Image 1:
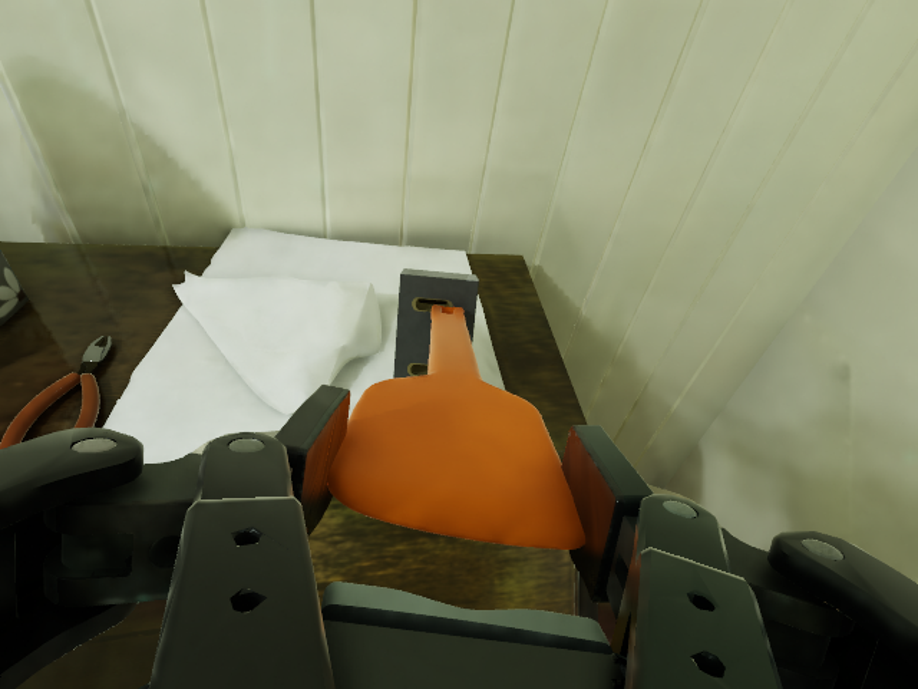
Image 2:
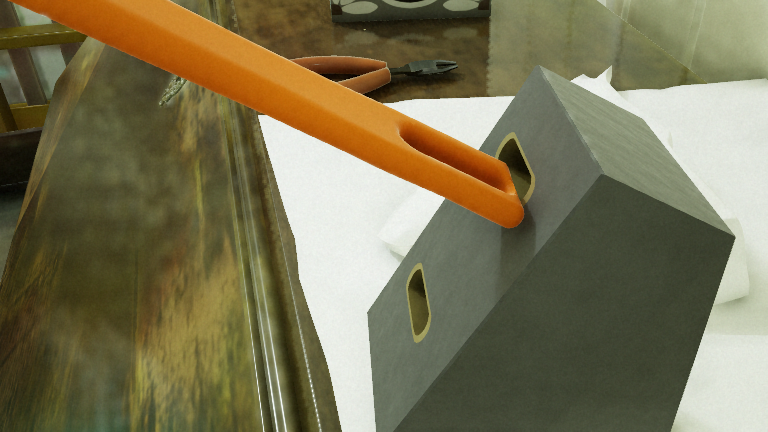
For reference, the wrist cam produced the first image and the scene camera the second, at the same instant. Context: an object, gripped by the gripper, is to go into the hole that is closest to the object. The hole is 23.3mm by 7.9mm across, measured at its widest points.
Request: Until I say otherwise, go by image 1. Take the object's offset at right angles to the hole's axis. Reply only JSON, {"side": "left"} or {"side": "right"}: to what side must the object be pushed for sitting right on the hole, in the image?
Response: {"side": "left"}
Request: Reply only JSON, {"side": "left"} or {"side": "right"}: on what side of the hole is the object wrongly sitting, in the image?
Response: {"side": "right"}
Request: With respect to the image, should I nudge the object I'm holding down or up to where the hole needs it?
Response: up
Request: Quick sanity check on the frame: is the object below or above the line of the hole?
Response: Below
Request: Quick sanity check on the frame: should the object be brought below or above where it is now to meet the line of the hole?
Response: Above
